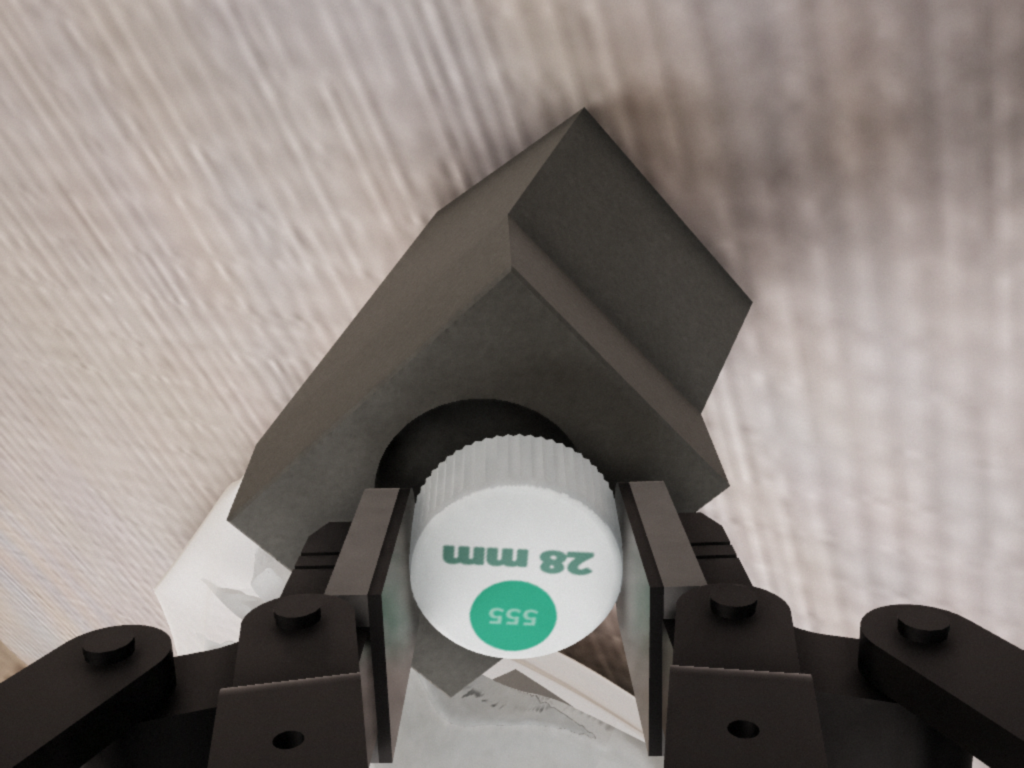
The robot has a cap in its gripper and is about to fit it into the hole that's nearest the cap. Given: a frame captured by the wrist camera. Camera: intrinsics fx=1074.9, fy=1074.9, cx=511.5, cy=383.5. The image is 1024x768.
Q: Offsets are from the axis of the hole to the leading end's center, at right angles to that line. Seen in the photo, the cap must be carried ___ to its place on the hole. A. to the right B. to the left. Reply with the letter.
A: B

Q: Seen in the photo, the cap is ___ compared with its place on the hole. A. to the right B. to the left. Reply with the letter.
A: A

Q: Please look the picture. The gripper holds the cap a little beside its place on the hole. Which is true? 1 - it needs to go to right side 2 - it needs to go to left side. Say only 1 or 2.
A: 2

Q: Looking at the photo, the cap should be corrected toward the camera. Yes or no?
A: Yes

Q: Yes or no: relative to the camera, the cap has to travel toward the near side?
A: Yes

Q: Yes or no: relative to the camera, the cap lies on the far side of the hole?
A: Yes
